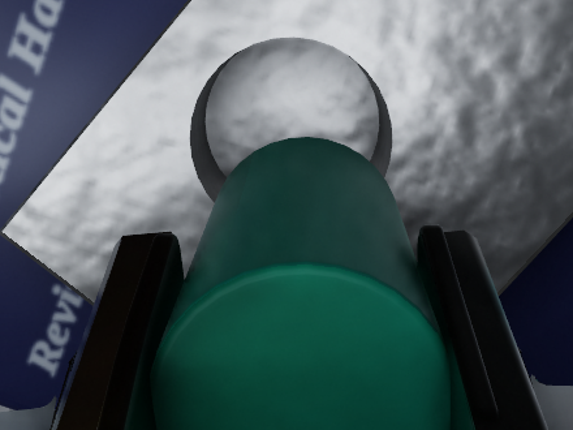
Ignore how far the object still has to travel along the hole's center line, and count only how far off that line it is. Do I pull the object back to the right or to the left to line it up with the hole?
left

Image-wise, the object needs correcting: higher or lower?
Higher

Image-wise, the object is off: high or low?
Low

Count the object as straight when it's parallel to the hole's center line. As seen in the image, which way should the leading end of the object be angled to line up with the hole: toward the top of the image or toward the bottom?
bottom

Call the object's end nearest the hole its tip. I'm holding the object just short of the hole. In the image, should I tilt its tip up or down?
Down
